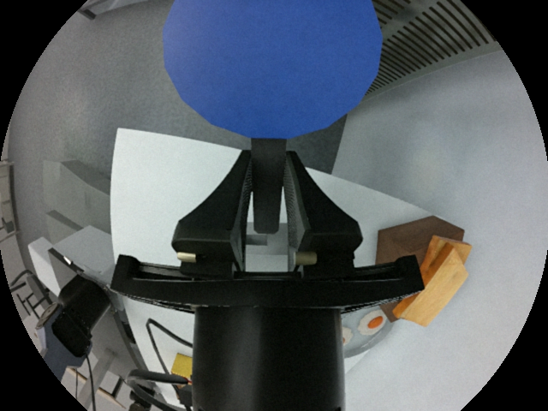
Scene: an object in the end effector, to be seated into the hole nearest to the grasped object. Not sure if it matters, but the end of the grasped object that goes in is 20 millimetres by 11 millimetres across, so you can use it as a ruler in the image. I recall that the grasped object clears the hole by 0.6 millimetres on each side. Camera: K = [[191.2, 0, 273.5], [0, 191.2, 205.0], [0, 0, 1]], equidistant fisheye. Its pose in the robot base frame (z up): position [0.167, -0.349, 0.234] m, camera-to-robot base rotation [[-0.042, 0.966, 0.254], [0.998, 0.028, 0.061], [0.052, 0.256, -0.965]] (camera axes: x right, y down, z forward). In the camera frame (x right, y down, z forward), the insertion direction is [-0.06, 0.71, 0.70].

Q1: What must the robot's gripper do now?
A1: Tilt the object's tail end 4 deg towards the camera, pivoting on its leading end. Shift the object 8.3 mm left and 2.1 mm away from the camera. Then slide it straight in.

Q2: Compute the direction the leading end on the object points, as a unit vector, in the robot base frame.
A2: [0.90, 0.02, -0.44]

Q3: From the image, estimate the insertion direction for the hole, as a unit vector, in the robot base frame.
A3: [0.87, 0.00, -0.50]

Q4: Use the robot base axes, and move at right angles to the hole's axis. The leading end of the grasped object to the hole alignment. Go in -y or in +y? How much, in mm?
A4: -y, 8.3 mm

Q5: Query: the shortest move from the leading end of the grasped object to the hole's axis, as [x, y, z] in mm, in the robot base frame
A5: [-1.1, -8.3, -1.8]

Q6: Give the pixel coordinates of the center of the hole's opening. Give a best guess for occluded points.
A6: (256, 239)

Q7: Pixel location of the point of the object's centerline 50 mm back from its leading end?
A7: (267, 182)

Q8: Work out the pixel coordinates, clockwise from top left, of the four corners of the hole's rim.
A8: (245, 234), (268, 234), (268, 245), (244, 245)

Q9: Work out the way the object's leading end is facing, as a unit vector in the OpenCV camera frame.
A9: [-0.04, 0.75, 0.66]

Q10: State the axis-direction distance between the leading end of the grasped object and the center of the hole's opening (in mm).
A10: 15.0 mm

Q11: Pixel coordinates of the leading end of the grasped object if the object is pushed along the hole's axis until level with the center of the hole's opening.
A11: (265, 242)
